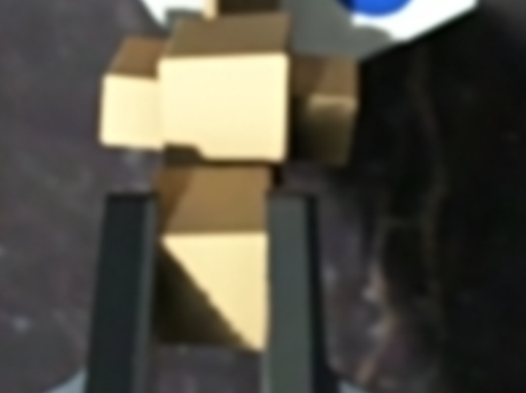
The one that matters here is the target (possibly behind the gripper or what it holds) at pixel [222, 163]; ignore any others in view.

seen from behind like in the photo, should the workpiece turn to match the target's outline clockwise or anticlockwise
clockwise
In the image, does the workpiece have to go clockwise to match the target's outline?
Yes.
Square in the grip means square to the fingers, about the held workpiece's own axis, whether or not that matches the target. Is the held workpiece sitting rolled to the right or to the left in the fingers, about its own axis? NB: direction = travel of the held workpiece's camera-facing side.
left
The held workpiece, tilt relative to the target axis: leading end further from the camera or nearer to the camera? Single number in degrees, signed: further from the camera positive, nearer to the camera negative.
-1
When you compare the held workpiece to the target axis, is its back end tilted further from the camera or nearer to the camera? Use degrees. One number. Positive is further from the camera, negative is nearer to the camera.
1
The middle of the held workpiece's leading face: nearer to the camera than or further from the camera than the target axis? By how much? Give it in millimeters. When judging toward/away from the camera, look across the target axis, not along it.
9 mm further
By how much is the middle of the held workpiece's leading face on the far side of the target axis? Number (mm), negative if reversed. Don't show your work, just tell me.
9
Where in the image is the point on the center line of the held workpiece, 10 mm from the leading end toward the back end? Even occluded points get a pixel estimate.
(209,270)
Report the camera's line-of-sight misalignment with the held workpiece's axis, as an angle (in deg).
41
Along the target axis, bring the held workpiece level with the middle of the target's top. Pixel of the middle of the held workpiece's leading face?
(214,211)
